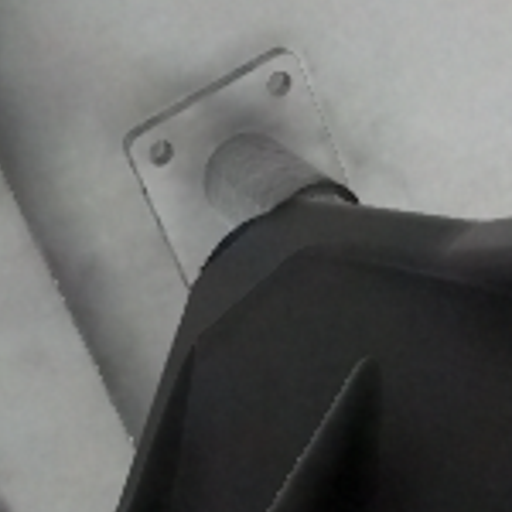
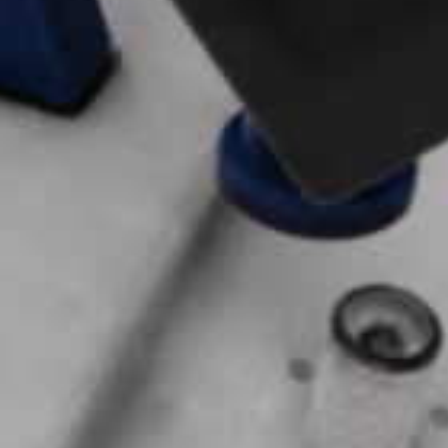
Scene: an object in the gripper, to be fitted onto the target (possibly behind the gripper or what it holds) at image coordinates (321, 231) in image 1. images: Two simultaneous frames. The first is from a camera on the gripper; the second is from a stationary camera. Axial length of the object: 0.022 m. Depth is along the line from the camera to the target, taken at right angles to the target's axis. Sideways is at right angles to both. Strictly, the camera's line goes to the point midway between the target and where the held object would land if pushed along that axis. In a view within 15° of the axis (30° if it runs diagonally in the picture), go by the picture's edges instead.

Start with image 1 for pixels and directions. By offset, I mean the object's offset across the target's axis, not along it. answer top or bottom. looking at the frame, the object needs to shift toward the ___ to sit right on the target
top
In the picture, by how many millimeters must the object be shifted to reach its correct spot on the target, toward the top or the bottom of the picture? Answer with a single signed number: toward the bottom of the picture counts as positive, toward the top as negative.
-6 mm
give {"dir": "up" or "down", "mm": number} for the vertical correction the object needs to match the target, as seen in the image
{"dir": "up", "mm": 6}
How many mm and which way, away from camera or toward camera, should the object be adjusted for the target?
5 mm away from the camera.
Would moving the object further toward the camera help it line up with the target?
No
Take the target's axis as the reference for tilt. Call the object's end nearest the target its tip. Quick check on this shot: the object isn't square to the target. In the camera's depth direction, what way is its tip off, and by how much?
Away from the camera, 8.5°
